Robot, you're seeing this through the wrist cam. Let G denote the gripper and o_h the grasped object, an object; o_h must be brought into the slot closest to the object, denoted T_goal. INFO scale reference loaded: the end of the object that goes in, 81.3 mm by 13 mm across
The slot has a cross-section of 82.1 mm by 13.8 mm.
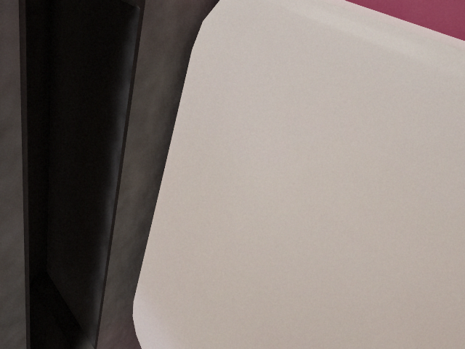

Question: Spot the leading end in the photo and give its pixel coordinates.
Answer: (173, 193)
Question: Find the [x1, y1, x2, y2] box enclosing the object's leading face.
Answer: [126, 11, 240, 313]
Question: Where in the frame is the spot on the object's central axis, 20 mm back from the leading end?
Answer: (243, 256)
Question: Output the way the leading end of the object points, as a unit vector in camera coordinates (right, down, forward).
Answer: [-0.69, -0.52, 0.50]
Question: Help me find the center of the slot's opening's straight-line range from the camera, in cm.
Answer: 6.3 cm
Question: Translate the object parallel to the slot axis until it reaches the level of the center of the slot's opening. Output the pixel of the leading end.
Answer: (169, 189)
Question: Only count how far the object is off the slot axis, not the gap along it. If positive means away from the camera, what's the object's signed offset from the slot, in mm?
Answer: +7.3 mm
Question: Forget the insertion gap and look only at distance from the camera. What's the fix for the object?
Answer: Move it toward the camera.
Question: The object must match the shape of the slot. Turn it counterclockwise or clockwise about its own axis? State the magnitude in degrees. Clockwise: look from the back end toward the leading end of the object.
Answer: 1° counterclockwise
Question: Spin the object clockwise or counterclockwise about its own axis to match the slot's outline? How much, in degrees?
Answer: 1° counterclockwise
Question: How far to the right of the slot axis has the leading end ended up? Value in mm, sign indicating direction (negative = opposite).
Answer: 18.4
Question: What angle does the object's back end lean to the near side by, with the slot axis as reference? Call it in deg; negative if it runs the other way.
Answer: -1
